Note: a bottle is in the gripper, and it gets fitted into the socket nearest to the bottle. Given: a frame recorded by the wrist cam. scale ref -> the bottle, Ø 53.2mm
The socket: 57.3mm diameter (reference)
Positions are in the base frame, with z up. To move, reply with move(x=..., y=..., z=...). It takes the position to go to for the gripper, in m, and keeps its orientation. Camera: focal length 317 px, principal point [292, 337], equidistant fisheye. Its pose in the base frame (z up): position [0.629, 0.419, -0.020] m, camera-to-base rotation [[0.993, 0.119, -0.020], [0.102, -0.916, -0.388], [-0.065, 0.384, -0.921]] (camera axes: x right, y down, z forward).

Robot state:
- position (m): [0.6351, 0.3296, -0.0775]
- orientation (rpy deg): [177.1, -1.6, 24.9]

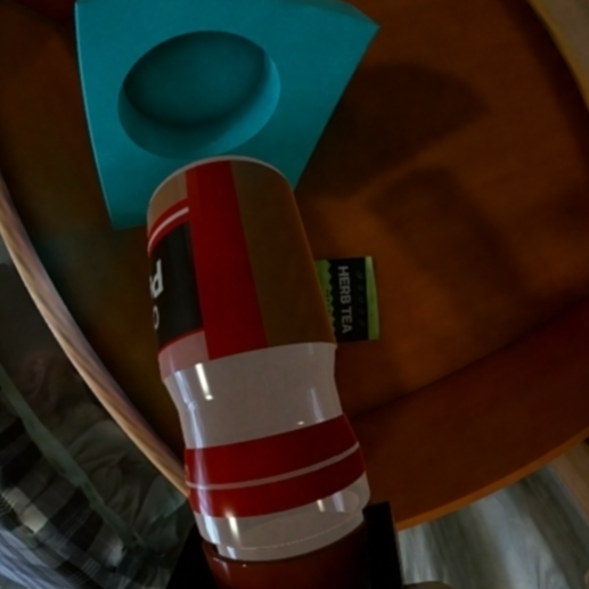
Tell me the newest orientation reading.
[177.1, -1.6, 24.9]

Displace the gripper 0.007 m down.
move(x=0.6351, y=0.3296, z=-0.0845)

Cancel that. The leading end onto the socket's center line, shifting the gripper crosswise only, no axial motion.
move(x=0.6373, y=0.3464, z=-0.0551)
